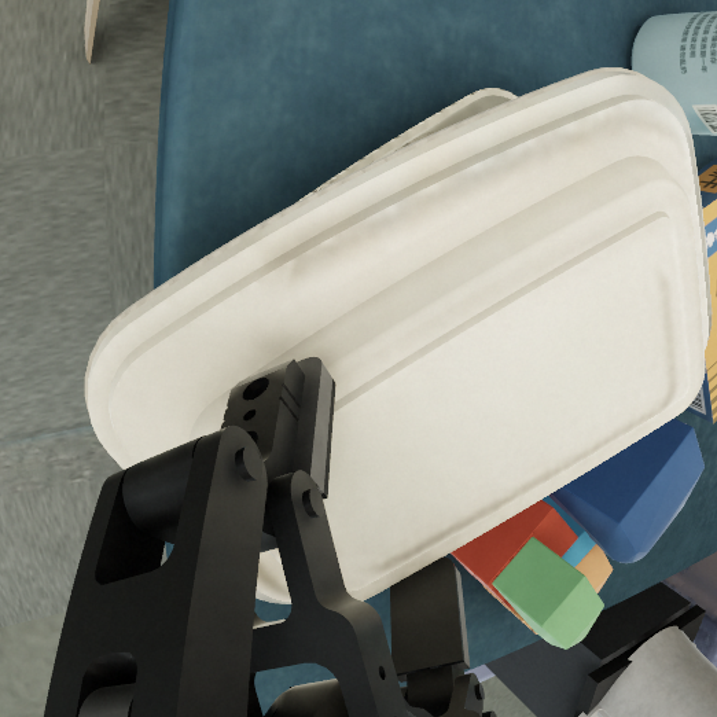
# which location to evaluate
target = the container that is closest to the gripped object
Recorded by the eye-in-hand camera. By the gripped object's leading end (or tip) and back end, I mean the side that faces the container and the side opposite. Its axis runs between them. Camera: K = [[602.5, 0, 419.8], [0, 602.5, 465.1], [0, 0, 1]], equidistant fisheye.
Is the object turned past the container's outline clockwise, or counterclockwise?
clockwise

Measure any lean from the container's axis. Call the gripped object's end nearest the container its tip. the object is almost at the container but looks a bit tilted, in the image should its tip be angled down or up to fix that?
its tip should be angled down.

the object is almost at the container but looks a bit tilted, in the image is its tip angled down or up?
its tip is angled up.

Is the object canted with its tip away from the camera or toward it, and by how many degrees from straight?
Tip away from the camera, 5°

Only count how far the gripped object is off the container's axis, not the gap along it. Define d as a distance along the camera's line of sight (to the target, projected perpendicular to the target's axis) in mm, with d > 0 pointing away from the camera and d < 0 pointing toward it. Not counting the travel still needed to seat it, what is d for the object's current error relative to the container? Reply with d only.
-4.9

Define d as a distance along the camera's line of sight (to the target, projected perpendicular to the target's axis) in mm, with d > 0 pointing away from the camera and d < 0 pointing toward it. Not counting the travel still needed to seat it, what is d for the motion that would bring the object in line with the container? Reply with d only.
4.9
